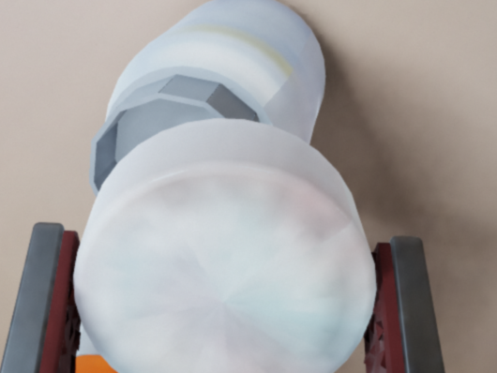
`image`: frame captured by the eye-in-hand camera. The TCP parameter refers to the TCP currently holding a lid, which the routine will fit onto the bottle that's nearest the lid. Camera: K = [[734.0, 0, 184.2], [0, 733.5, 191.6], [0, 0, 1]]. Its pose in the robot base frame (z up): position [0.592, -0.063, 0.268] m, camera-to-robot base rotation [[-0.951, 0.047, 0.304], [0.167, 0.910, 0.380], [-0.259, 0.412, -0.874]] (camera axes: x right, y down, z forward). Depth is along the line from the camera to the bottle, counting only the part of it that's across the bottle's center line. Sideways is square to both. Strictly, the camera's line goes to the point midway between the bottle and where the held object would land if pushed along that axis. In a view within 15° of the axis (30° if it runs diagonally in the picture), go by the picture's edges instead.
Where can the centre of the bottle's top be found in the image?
[171, 180]

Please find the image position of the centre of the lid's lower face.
[223, 239]

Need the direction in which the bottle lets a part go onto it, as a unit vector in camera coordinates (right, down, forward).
[0.26, -0.41, 0.87]

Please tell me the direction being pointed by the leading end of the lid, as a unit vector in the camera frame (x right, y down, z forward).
[0.05, -0.47, 0.88]

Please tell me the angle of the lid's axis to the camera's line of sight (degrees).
32

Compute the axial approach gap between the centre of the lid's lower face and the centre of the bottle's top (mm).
40.0

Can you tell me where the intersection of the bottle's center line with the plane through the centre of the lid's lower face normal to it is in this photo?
[118, 258]

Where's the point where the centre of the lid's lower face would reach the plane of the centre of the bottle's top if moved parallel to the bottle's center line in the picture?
[258, 161]

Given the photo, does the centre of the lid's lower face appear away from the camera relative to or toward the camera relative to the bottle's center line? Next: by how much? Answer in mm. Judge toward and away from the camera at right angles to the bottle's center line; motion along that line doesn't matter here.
16.4 mm toward

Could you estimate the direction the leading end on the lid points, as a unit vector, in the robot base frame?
[0.20, -0.08, -0.98]

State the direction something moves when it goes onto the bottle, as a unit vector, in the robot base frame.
[0.00, 0.00, -1.00]

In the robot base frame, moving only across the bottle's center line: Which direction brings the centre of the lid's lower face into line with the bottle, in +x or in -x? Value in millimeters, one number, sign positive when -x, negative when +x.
-22.8

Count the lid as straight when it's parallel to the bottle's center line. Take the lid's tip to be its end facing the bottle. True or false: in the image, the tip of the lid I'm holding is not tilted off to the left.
False

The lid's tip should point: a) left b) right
b

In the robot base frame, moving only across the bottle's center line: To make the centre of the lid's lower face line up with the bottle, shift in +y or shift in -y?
+y

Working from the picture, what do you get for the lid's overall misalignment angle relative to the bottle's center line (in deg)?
12
